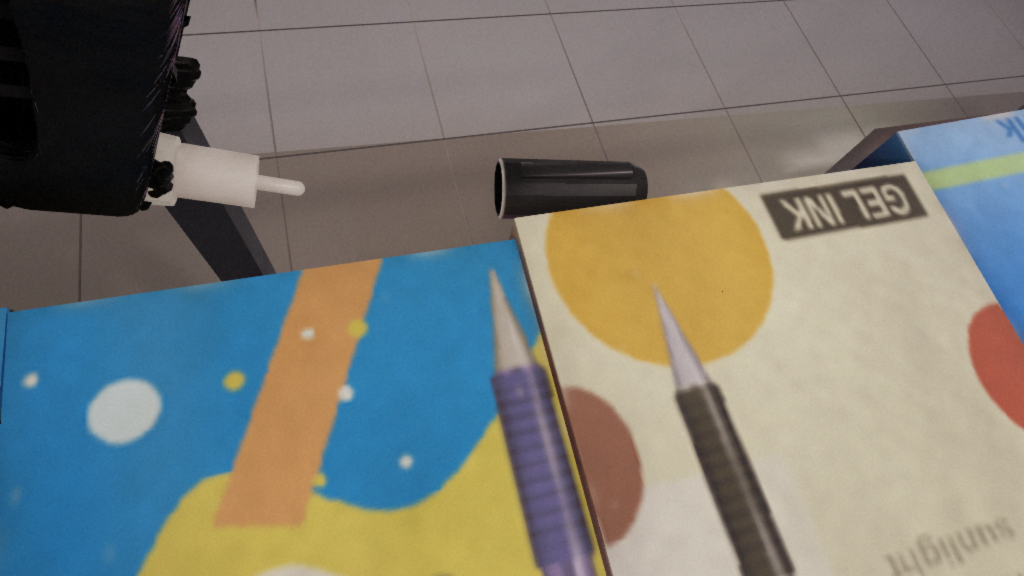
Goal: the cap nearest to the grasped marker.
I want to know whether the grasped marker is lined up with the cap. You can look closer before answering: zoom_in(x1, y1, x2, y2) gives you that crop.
zoom_in(190, 0, 630, 440)
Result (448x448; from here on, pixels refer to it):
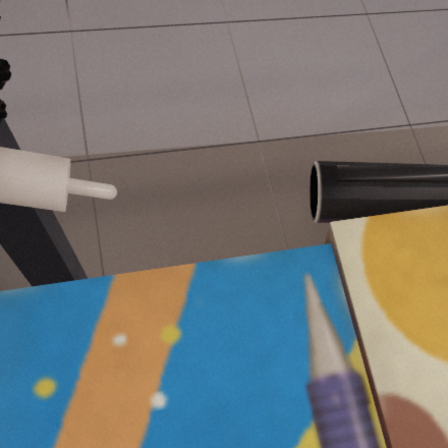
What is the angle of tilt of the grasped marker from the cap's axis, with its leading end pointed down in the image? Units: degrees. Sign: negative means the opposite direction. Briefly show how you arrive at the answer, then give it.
Leading end at (116, 193)
10 mm back along its center line: (40, 181)
If it were straight, that would be at (43, 192)
The difference has a component of 11.2 px up in the image
At about 7.25 px/mm, that's 11.2 / 7.25 = 1.5 mm
Its rear end leans asin(1.5 / 10) = 9° that way, so its leading end points down in the image
So: 9
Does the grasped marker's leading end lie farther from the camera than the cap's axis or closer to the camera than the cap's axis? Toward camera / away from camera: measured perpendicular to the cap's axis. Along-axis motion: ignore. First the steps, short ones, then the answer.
Leading end at (116, 193), cap at (313, 192)
Gap along the axis ≈ 30.2 mm
Pushed straight in, it lands at (321, 194)
Its miss has a component of 8.2 px closer to the camera
Scale that way ≈ 0.96 px/mm
Offset = 8.2 / 0.96 = 8.5 mm
So: closer
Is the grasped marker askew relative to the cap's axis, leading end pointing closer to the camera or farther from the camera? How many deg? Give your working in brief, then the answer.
If it were straight, the grasped marker would be seen about 100° from end-on
It's seen about 88° from end-on
Its rear end leans 100 - 88 = 12° closer to the camera, so its leading end points farther from the camera
So: 12° farther
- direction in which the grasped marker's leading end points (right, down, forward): [0.92, 0.10, 0.38]
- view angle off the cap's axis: 81°
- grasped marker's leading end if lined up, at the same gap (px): (126, 190)
